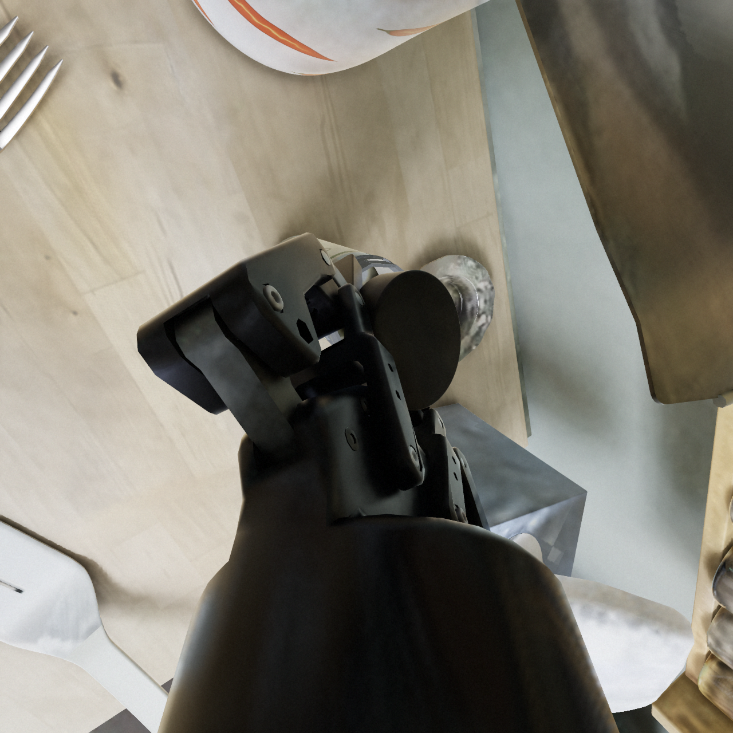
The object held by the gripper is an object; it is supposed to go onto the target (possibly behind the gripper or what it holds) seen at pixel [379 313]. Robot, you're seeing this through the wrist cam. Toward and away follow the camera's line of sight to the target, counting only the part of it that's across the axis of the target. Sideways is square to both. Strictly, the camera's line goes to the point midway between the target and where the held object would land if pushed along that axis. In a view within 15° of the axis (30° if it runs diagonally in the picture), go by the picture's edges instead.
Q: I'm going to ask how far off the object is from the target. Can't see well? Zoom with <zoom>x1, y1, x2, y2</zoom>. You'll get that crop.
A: <zoom>210, 180, 480, 450</zoom>
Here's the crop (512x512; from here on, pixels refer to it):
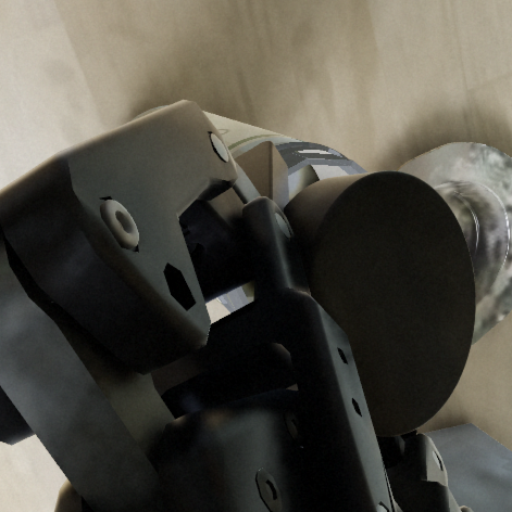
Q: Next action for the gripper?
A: Tilt the object's rear end 21 degrees down in the image and 9 degrees closer to the camera, pivoting on its leading end. Shift the object 7 mm up in the image and 6 mm farther from the camera. Then slide it straight on.
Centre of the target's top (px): (320, 253)
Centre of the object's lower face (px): (347, 304)
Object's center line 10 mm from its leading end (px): (385, 304)
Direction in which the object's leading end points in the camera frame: [-0.68, -0.04, 0.73]
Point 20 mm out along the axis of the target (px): (364, 275)
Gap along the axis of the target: 28 mm
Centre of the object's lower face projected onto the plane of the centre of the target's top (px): (287, 268)
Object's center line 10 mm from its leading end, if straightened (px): (373, 319)
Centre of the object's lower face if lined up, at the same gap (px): (384, 286)
